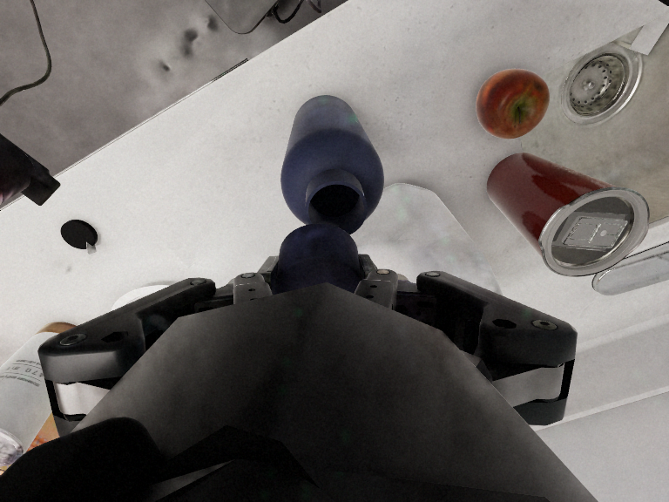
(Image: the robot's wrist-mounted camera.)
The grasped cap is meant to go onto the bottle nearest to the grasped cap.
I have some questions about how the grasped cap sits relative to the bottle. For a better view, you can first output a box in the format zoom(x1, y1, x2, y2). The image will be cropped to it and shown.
zoom(270, 120, 450, 300)
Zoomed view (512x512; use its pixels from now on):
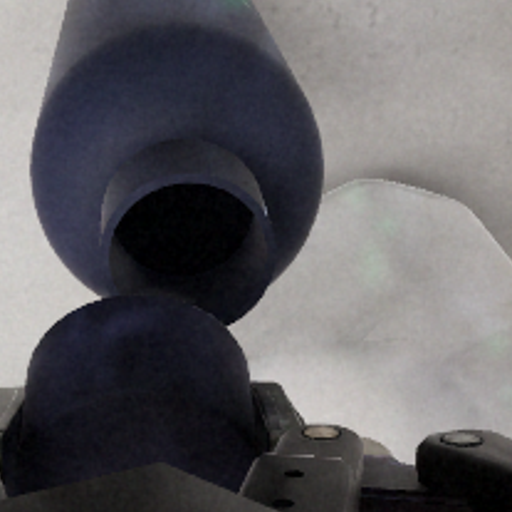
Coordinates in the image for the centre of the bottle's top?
[188, 258]
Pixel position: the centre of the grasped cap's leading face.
[138, 383]
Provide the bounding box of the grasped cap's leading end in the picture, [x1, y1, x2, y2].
[26, 291, 249, 462]
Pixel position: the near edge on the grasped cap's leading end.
[129, 291]
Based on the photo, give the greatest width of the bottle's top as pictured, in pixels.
178
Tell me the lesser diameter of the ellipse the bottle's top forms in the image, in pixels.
162
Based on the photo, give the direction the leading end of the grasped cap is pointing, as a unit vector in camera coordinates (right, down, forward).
[-0.03, -0.64, 0.77]
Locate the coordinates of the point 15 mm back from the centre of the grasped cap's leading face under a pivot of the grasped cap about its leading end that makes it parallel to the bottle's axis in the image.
[139, 427]
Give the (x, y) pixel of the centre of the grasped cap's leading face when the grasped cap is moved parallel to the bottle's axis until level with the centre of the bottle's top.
[137, 321]
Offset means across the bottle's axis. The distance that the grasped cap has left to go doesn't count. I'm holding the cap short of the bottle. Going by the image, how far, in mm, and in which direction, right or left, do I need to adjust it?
11.5 mm, right
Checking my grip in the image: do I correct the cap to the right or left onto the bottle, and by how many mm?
Right, 11.5 mm
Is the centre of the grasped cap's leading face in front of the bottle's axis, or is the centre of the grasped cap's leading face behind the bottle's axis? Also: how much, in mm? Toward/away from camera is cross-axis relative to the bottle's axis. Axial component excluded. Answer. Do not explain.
13.7 mm behind
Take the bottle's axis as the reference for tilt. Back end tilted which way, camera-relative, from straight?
Away from the camera.
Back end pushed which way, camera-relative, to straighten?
Toward the camera.
